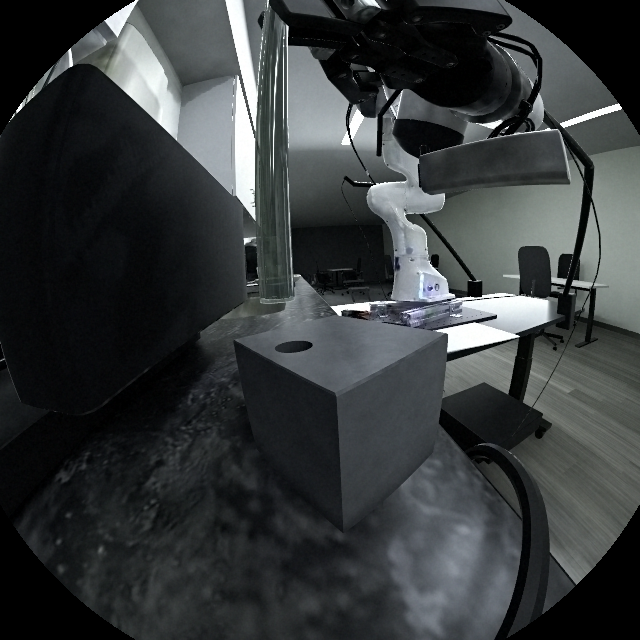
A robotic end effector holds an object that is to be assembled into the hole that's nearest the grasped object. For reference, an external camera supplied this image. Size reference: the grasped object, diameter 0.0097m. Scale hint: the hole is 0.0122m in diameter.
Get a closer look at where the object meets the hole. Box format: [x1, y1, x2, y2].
[130, 140, 420, 430]
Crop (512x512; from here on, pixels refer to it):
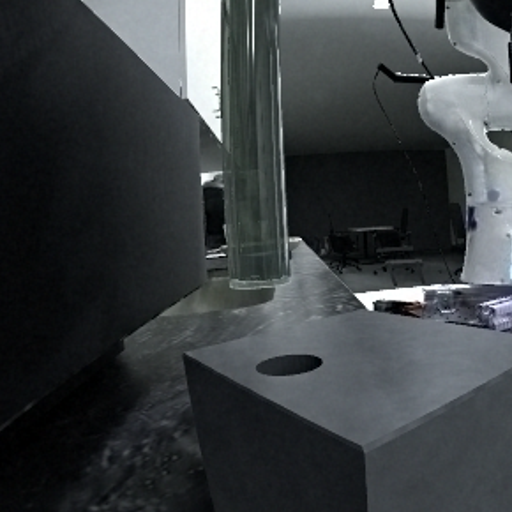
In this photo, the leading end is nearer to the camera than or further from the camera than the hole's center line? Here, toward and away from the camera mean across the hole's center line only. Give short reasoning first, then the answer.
Leading end at (260, 284), hole at (288, 364)
Gap along the axis ≈ 15.9 mm
Pushed straight in, it lands at (271, 380)
Its miss has a component of 13.5 px nearer to the camera
Scale that way ≈ 1.84 px/mm
Offset = 13.5 / 1.84 = 7.3 mm
Answer: nearer
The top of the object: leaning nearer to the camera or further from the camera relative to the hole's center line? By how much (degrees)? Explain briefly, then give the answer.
Leading end at (260, 284)
30 mm back along its center line: (251, 96)
If it were straight, that would be at (245, 96)
The difference has a component of 0.5 px further from the camera
At about 1.77 px/mm, that's 0.5 / 1.77 = 0.3 mm
Its top leans asin(0.3 / 30) = 1° that way, so its leading end points nearer to the camera
Answer: further, 1°
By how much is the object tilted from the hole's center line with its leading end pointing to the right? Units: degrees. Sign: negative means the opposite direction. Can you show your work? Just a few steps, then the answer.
Leading end at (260, 284)
30 mm back along its center line: (251, 96)
If it were straight, that would be at (245, 96)
The difference has a component of 6.1 px to the right
At about 6.39 px/mm, that's 6.1 / 6.39 = 1.0 mm
Its top leans asin(1.0 / 30) = 2° that way, so its leading end points to the left
Answer: -2
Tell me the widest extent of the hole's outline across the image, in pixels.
68 px
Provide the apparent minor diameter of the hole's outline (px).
21 px
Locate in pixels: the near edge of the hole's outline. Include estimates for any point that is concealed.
(290, 375)
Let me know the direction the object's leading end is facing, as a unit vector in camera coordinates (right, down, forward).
[0.05, 0.98, 0.20]
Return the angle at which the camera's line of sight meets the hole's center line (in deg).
72°
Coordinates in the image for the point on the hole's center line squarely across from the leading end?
(279, 276)
